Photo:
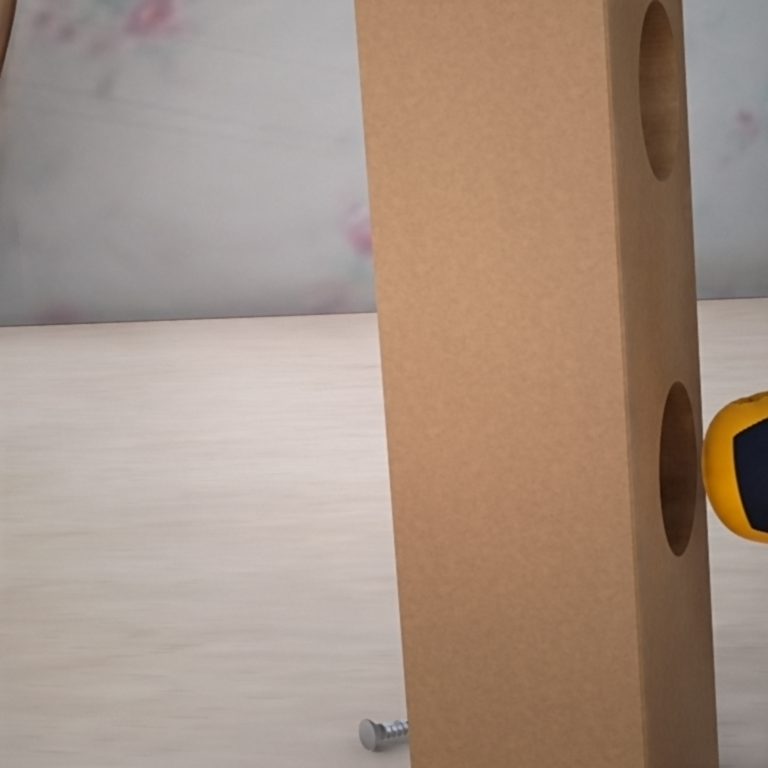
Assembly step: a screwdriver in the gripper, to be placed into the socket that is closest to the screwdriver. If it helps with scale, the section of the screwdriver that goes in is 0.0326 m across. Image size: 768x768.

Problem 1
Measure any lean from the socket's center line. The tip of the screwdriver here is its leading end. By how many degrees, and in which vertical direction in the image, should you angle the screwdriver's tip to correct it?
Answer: 7° up
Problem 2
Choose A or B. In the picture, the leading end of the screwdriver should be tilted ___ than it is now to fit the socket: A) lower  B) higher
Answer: B
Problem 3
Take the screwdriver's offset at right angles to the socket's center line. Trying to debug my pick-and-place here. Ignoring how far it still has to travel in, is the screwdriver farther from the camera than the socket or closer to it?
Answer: Closer
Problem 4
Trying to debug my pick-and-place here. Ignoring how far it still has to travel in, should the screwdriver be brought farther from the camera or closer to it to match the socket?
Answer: Farther
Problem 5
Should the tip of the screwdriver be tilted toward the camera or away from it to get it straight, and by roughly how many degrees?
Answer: Toward the camera, 9°
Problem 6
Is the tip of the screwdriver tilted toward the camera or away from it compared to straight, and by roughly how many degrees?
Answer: Away from the camera, 9°
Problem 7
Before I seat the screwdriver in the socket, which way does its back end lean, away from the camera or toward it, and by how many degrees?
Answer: Toward the camera, by 9 degrees.
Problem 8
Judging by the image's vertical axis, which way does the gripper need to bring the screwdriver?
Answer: Up
